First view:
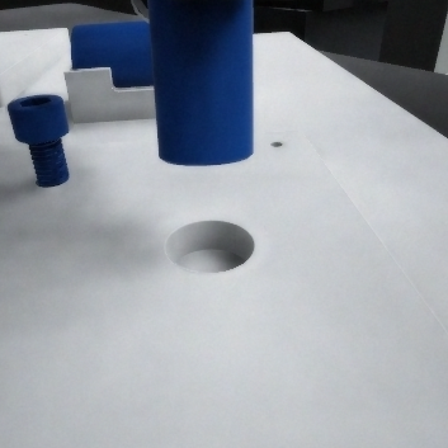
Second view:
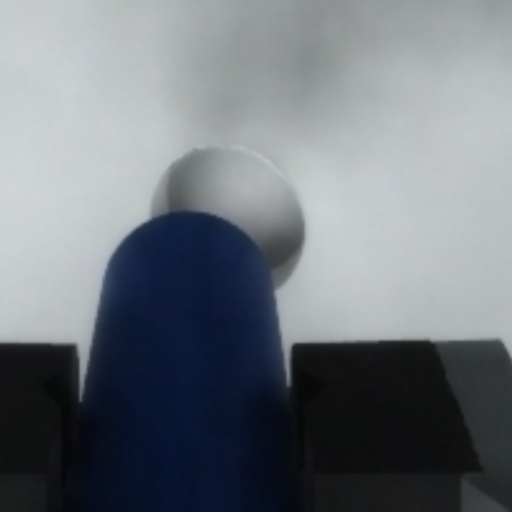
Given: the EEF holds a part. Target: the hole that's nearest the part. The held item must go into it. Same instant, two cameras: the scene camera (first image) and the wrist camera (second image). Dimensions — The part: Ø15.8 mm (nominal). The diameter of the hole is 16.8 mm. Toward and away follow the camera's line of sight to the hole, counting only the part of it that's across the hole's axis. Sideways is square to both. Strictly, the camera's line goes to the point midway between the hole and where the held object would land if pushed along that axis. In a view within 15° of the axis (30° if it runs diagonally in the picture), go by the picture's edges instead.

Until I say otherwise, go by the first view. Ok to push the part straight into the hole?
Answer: Not yet. Swing the part's rear end 13 deg to the near side, pivoting on its leading end. Then slide it straight in.

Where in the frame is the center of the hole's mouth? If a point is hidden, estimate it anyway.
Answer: (209, 243)

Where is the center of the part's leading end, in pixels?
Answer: (206, 156)

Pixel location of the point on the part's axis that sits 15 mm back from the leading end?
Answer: (202, 62)

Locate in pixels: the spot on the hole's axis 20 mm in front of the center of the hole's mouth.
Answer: (205, 145)

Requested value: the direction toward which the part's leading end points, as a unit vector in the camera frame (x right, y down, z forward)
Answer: [0.05, 0.95, 0.30]

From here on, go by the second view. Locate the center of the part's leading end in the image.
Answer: (188, 294)

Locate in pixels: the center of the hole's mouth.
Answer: (225, 224)

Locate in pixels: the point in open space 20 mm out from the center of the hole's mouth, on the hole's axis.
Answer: (182, 303)

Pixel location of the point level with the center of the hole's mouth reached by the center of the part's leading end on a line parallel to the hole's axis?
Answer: (226, 224)

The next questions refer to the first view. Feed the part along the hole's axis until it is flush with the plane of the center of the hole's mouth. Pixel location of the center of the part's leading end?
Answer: (209, 243)
